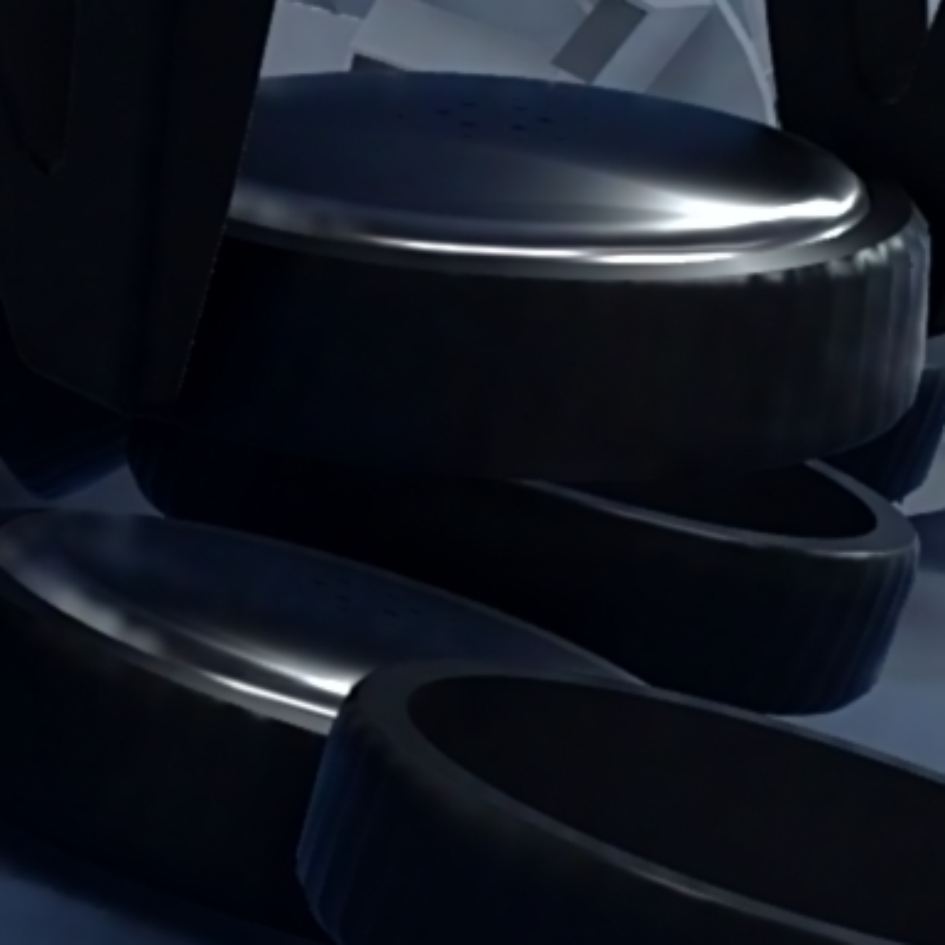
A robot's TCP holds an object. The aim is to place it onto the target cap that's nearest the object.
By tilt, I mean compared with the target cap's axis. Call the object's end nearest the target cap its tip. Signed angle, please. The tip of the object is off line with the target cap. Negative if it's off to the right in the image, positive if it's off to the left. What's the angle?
-12.9°
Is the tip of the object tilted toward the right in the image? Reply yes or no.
yes
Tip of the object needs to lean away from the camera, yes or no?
No
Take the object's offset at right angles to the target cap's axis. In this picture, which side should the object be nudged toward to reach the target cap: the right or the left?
It should be nudged toward the left.
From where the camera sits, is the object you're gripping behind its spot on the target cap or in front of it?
In front
